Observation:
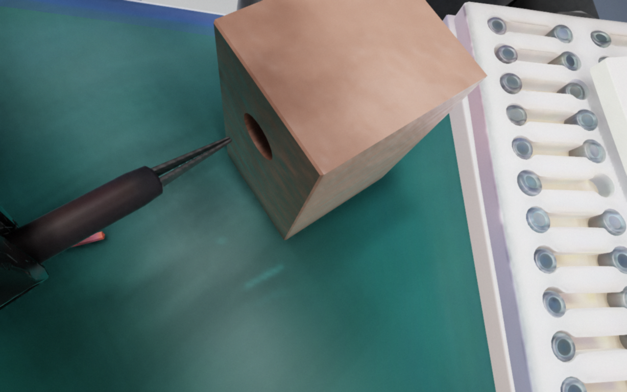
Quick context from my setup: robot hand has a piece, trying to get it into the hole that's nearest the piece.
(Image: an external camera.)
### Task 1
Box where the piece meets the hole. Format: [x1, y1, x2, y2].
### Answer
[90, 50, 320, 280]
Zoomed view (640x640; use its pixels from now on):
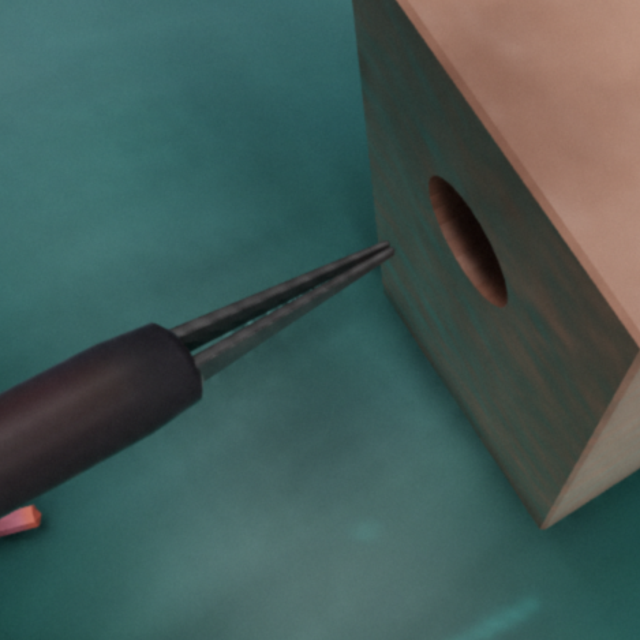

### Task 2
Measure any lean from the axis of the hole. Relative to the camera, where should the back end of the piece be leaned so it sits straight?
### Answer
Away from the camera

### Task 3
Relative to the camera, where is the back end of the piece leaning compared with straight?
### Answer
Toward the camera

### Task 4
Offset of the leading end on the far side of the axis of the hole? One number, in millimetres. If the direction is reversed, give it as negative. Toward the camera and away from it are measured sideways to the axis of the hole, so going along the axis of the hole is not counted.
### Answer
4.6
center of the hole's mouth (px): (467, 243)
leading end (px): (391, 246)
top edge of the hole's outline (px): (431, 176)
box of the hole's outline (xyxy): [428, 175, 507, 307]
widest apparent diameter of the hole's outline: 150 px
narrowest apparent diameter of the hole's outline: 38 px
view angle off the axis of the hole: 75°
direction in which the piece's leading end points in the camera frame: [0.73, -0.51, 0.45]
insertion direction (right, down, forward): [0.81, -0.50, 0.31]
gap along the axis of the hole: 5.8 mm
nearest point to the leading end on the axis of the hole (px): (415, 270)
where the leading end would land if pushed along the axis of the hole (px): (441, 220)
